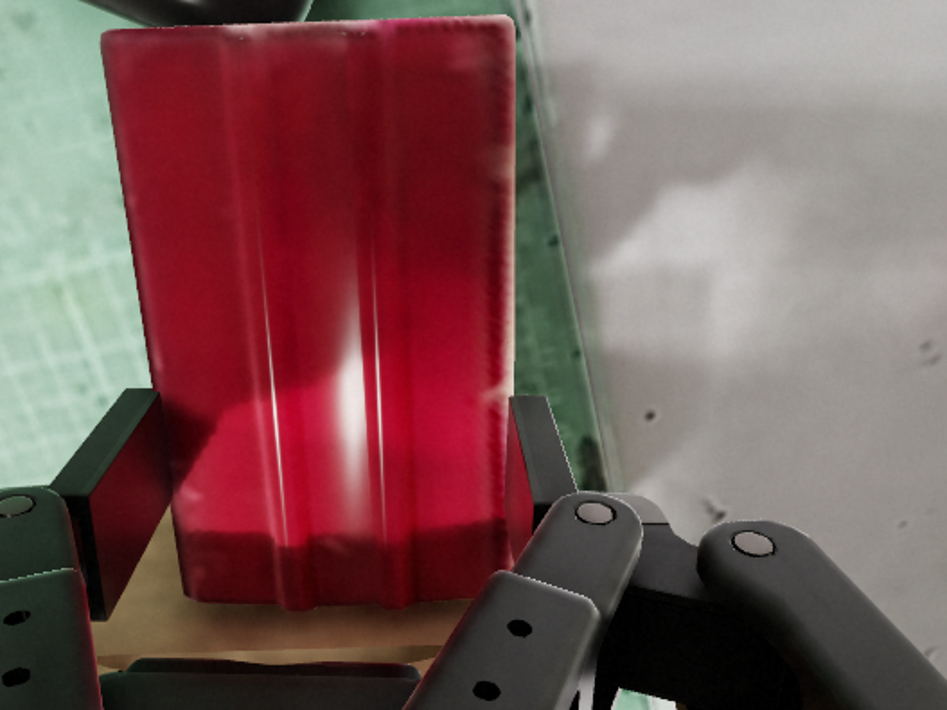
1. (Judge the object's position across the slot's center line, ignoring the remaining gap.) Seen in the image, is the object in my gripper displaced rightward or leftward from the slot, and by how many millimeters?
Rightward, 15.2 mm
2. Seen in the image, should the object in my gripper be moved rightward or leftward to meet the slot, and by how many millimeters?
Leftward, 15.2 mm
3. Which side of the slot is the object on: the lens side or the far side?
the far side
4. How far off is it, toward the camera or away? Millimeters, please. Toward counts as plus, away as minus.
-10.5 mm
